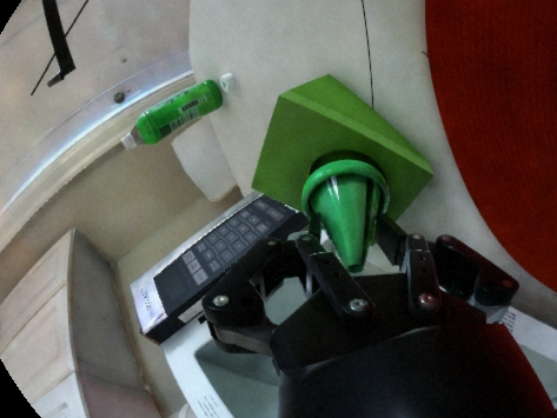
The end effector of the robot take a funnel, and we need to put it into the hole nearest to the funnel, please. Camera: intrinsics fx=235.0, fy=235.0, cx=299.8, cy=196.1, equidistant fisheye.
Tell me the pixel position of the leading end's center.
(345, 196)
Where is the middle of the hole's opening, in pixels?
(346, 187)
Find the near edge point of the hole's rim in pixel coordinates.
(354, 150)
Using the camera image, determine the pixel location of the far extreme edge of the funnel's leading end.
(337, 225)
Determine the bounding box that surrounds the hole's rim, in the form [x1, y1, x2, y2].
[306, 149, 387, 219]
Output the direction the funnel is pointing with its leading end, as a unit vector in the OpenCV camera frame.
[0.04, -0.64, 0.76]
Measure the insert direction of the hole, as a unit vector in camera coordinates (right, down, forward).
[0.29, -0.57, 0.77]
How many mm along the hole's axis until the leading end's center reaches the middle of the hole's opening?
10.4 mm
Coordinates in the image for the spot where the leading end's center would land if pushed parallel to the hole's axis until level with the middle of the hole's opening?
(346, 189)
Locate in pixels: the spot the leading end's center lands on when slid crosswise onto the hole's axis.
(344, 194)
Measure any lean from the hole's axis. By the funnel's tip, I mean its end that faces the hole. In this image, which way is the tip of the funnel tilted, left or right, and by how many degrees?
Left, 14 degrees
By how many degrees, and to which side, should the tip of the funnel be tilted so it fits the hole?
14° to the right
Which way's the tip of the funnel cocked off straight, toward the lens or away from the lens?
Toward
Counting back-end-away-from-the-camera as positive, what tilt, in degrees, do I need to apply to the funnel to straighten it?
-2 degrees
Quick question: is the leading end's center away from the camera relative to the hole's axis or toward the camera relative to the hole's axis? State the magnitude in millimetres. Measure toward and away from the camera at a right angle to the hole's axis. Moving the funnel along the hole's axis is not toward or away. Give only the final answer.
away, 1.5 mm
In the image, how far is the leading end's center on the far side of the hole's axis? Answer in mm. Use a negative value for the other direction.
1.5
